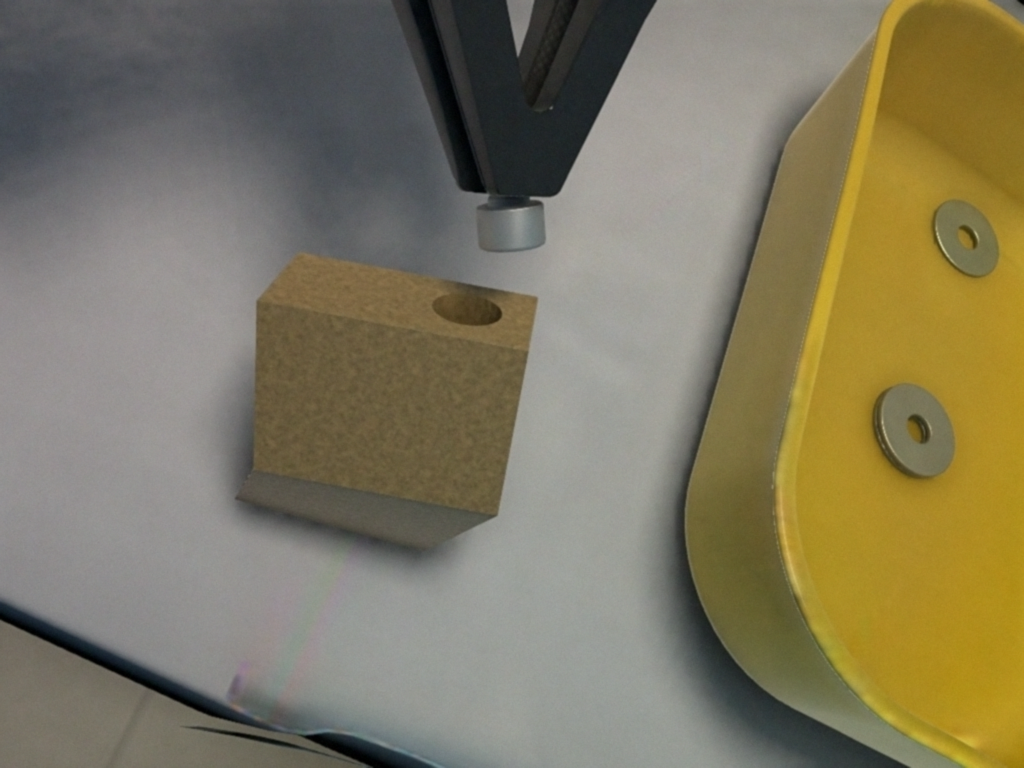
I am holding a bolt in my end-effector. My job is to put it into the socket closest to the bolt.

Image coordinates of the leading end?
(512,246)
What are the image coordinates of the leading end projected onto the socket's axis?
(476,245)
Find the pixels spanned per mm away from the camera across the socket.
2.2
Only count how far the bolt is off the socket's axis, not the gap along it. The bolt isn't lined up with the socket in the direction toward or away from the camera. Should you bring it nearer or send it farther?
Nearer
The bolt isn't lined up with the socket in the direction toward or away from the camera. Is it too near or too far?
Too far
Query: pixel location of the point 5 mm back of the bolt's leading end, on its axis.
(510,220)
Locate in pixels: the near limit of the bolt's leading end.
(510,253)
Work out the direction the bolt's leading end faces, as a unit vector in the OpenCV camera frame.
[0.08, 0.94, 0.32]
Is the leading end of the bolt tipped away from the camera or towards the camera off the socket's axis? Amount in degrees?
Towards, 11°
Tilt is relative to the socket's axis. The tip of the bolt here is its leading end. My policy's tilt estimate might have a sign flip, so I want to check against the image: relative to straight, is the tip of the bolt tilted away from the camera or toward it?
The tip is tilted toward the camera.
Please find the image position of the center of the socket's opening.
(467,309)
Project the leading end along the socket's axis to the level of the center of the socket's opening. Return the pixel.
(502,308)
